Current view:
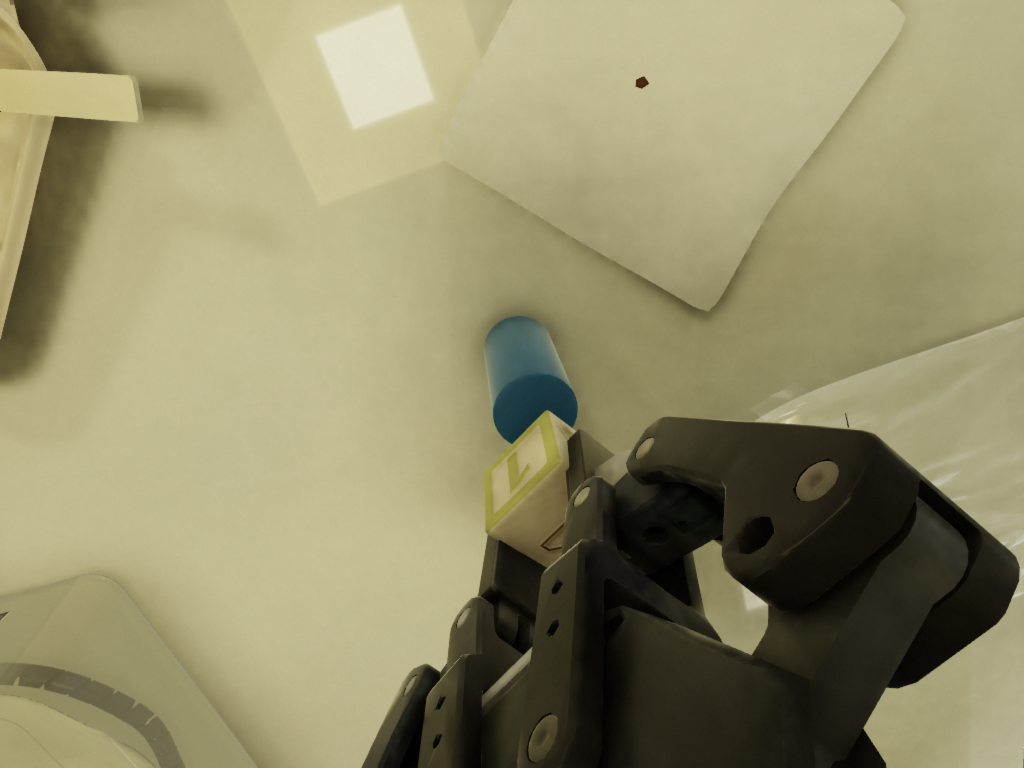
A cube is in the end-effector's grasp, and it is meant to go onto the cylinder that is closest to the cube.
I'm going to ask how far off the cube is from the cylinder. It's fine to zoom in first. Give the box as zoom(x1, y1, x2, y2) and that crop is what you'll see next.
zoom(380, 300, 630, 550)
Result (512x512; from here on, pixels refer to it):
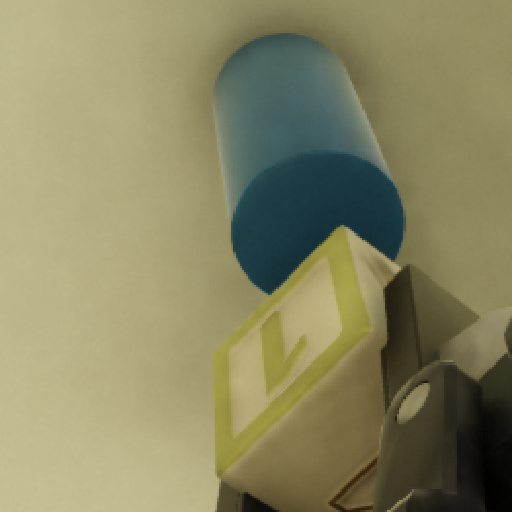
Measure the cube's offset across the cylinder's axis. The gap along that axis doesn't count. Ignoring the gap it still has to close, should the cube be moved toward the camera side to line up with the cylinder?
Yes
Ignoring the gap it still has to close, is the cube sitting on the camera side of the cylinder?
No
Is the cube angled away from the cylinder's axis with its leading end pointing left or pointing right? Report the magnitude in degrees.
1.1 degrees right
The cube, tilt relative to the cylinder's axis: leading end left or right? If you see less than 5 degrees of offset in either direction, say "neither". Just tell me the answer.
neither
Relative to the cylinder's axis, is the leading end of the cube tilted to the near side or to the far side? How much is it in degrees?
0.9 degrees to the far side
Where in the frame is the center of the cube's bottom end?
(349, 343)
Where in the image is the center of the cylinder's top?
(319, 231)
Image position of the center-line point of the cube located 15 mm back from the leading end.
(363, 400)
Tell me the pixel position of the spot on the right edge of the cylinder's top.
(404, 208)
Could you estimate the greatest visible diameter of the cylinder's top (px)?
175
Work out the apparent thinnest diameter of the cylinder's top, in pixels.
152
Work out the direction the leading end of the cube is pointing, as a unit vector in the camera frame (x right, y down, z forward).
[-0.07, -0.41, 0.91]
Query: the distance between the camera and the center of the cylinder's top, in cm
21.1 cm
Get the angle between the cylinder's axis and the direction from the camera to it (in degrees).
28.6
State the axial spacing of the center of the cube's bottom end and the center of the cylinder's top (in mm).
22
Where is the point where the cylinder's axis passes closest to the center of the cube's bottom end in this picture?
(338, 299)
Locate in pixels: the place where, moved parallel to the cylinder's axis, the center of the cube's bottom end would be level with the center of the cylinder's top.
(329, 272)
